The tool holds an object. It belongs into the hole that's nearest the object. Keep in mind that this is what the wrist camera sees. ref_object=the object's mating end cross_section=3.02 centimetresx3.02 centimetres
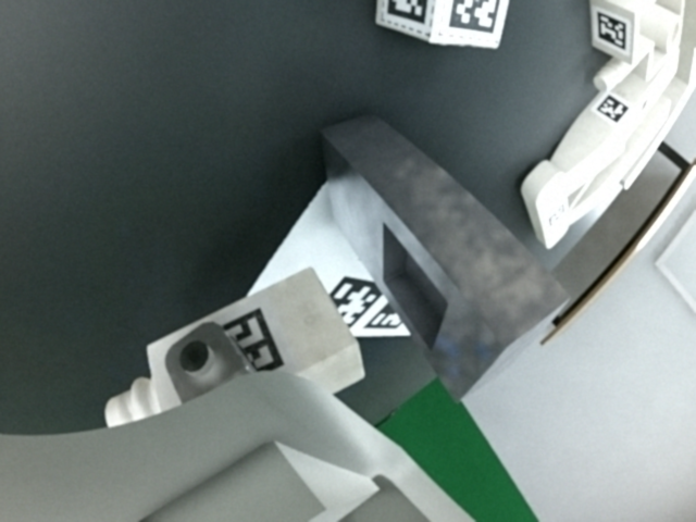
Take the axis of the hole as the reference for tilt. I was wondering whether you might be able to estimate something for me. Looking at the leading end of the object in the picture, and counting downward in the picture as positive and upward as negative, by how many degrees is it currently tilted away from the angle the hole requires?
-2°
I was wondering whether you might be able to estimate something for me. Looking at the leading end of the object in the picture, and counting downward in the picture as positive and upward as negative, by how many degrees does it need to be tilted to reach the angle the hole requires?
+2°
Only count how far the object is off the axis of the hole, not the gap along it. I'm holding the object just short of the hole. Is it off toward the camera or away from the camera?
It's off away from the camera.
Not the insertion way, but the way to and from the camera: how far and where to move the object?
9 mm closer to the camera
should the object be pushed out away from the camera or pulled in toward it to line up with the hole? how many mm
pulled in toward the camera, 9 mm
